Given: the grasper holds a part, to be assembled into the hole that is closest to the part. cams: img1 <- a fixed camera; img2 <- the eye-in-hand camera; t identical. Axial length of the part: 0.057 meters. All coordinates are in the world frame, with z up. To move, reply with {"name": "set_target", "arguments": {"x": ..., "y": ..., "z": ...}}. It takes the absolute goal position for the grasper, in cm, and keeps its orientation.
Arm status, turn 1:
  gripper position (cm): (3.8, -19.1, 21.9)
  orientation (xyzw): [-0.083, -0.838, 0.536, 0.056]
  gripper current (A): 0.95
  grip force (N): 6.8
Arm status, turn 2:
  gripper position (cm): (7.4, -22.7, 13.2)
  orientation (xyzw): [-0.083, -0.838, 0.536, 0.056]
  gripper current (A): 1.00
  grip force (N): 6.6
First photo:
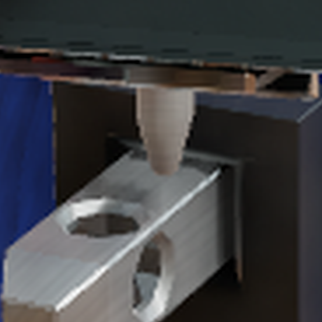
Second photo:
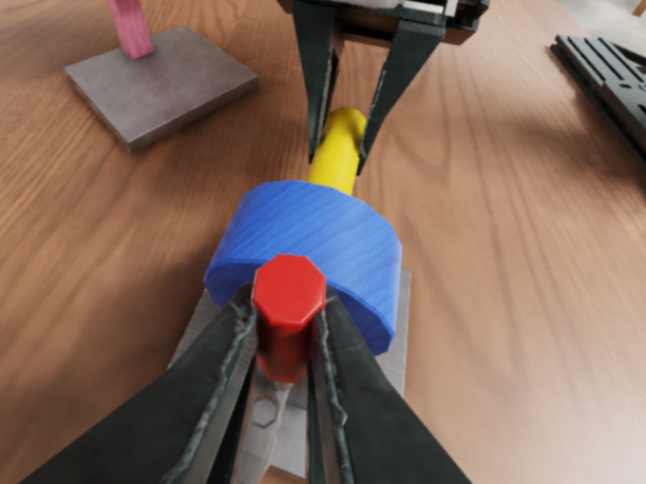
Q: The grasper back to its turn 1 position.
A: {"name": "set_target", "arguments": {"x": 3.8, "y": -19.1, "z": 21.9}}
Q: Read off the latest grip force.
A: 6.6 N
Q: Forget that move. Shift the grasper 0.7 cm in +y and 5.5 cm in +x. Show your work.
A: Now at (7.4, -22.7, 13.2)
Move by (5.5, 0.7, 0.0)
x: 7.4 + 5.5 = 12.9
y: -22.7 + 0.7 = -22.0
z: 13.2 + 0.0 = 13.2
=> {"name": "set_target", "arguments": {"x": 12.9, "y": -22.0, "z": 13.2}}
